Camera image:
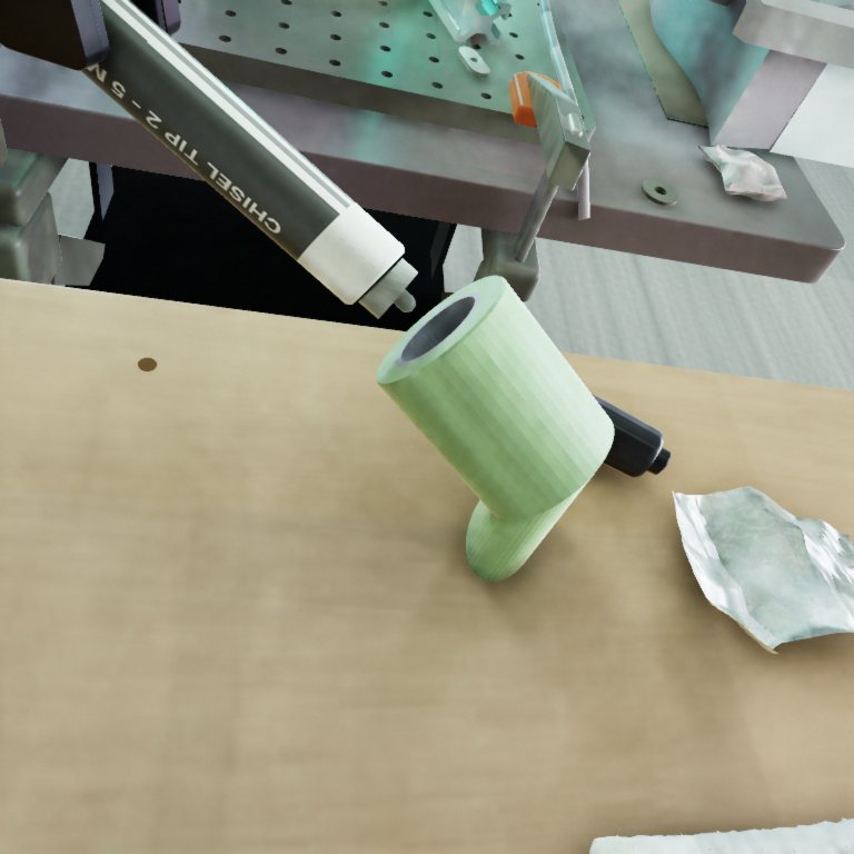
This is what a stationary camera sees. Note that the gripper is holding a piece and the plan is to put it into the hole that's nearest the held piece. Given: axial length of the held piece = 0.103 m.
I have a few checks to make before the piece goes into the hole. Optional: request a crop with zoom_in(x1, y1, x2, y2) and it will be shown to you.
zoom_in(140, 0, 630, 490)
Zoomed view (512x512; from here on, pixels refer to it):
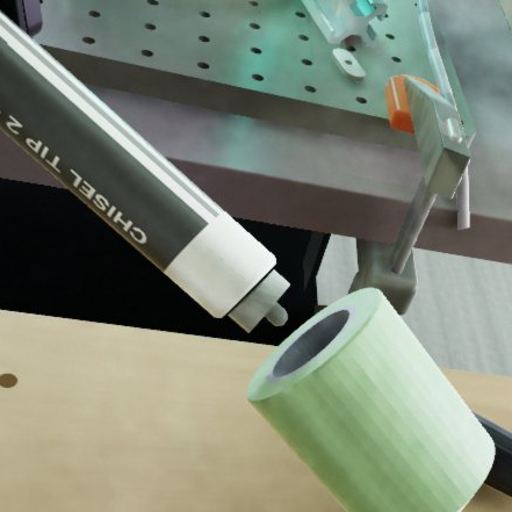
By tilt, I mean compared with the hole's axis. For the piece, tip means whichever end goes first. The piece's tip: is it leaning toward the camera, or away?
toward
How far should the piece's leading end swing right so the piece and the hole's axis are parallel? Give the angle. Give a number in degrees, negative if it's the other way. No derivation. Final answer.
-9
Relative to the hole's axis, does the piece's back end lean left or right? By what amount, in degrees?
9° left
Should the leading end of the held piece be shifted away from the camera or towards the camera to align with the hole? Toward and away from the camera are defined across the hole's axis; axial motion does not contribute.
Towards
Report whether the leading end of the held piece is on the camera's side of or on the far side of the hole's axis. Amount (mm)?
3.9 mm to the far side
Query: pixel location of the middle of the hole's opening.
[310, 342]
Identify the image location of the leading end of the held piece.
[285, 323]
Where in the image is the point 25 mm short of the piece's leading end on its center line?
[191, 238]
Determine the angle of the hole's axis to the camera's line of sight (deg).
75
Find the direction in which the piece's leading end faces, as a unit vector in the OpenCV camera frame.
[0.74, 0.65, 0.17]
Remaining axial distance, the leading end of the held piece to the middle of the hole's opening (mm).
5.6 mm
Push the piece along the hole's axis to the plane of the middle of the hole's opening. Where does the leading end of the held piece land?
[302, 343]
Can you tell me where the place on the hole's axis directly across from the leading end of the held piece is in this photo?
[293, 321]
